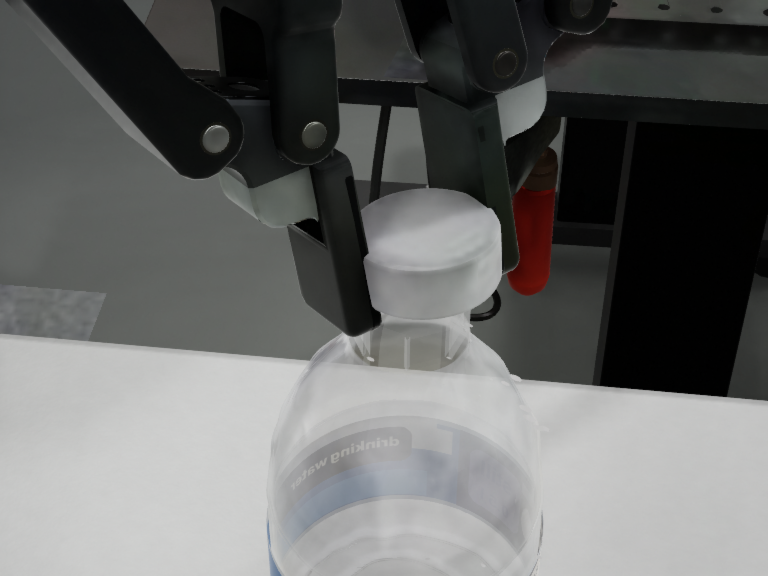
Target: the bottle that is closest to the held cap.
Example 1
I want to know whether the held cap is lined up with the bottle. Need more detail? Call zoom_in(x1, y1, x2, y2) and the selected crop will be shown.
zoom_in(250, 170, 570, 490)
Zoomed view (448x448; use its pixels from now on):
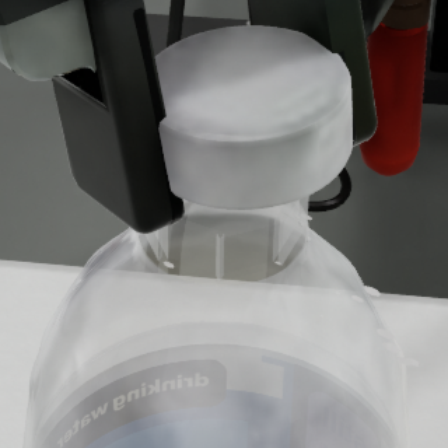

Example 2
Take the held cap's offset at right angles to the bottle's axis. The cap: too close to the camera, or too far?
Too far

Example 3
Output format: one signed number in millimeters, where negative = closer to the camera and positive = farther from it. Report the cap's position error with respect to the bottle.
3

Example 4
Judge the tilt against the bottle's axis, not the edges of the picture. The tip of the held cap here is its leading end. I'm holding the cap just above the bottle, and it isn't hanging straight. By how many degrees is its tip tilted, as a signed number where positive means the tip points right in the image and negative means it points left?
4°

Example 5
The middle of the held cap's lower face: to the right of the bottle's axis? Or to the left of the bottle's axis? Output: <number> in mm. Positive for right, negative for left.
4

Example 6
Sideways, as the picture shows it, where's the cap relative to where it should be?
Too far right

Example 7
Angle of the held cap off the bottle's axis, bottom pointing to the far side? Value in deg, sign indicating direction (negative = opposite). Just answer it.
-6

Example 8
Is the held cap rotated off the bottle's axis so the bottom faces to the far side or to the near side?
Near side
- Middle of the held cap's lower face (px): (247, 150)
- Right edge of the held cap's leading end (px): (353, 146)
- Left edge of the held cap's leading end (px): (143, 154)
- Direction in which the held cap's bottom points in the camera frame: [0.07, 0.81, 0.58]
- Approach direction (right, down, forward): [0.00, 0.75, 0.66]
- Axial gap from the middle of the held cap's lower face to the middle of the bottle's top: 3 mm
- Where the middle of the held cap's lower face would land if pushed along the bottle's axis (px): (247, 168)
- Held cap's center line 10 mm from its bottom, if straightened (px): (249, 95)
